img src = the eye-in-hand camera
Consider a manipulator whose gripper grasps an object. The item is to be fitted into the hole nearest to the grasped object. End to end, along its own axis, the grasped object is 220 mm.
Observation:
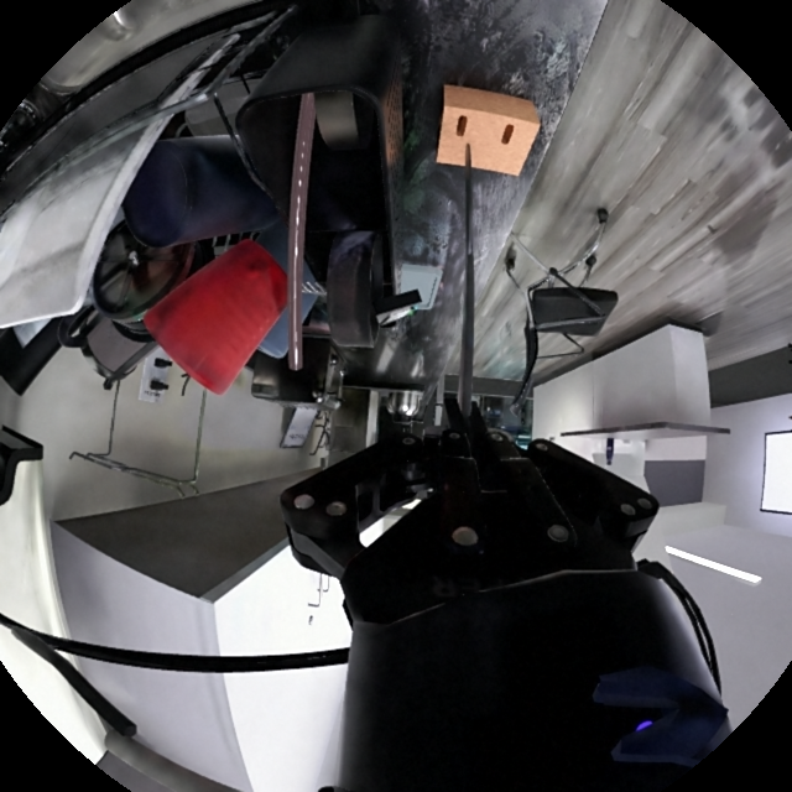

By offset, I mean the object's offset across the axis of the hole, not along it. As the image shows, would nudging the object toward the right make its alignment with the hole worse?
Yes
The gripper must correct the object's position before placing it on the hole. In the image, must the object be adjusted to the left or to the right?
To the left
